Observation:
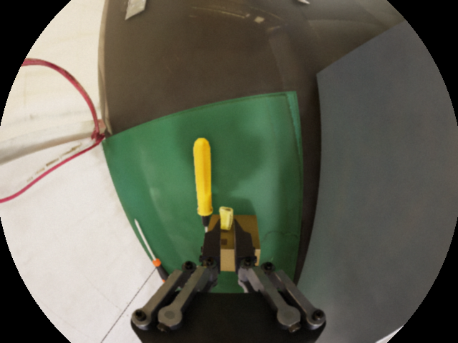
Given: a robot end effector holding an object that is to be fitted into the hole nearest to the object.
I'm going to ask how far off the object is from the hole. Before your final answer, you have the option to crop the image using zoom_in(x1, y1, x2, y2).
zoom_in(180, 160, 280, 260)
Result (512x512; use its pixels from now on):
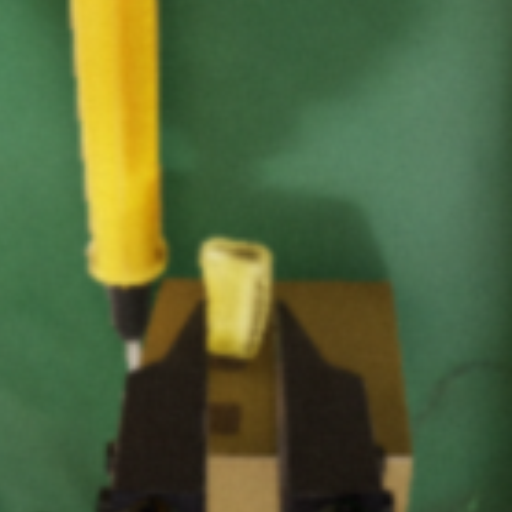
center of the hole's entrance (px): (207, 356)
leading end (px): (229, 348)
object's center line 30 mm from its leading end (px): (239, 266)
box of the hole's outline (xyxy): [163, 342, 249, 371]
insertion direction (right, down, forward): [0.03, 0.94, 0.34]
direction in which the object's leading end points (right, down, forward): [-0.08, 0.77, 0.63]
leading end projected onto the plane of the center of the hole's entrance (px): (230, 357)
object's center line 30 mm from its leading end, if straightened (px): (222, 229)
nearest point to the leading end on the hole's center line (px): (206, 347)
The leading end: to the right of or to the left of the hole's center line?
right
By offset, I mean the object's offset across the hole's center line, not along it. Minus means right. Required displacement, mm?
5 mm
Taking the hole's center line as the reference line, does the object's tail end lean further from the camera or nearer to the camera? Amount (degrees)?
nearer, 20 degrees
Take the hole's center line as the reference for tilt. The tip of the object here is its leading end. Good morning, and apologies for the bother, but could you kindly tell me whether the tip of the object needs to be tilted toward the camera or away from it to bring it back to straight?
Toward
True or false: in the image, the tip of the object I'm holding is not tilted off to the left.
False
